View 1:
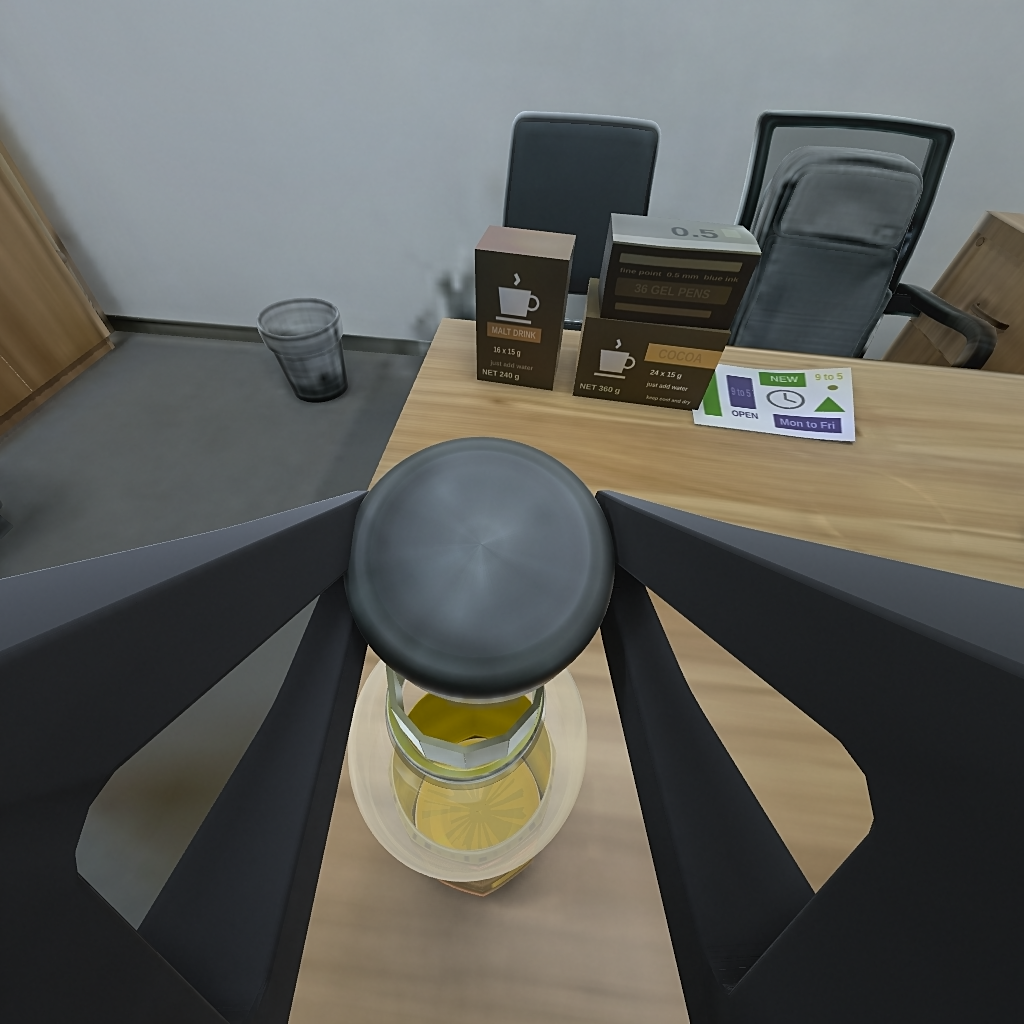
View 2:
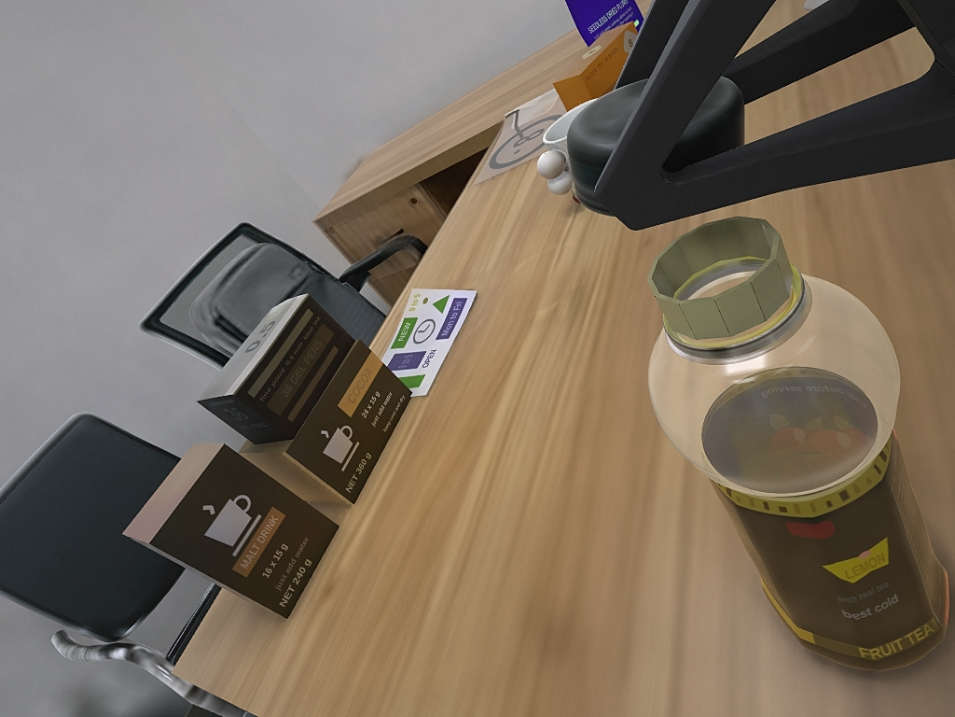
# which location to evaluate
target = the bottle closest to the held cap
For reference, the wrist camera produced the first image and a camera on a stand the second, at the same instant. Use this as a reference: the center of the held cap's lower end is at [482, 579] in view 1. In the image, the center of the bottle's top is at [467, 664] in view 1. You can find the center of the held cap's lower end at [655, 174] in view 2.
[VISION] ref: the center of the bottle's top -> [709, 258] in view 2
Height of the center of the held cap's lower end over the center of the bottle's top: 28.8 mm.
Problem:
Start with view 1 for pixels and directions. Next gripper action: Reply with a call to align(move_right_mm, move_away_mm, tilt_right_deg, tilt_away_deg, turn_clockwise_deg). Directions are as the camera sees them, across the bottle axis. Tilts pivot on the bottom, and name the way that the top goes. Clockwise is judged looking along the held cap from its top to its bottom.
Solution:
align(-3.7, -4.1, 1, 16, 0)
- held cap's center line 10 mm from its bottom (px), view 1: [481, 561]
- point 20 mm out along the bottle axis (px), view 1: [464, 623]
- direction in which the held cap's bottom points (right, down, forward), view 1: [-0.05, 0.42, 0.91]
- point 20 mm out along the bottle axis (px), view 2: [684, 201]
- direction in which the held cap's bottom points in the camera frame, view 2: [0.31, 0.70, 0.65]
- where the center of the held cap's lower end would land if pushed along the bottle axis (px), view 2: [692, 256]
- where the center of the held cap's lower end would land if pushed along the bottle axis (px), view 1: [483, 646]
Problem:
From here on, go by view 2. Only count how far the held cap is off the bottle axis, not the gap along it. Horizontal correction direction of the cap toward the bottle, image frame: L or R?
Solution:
R
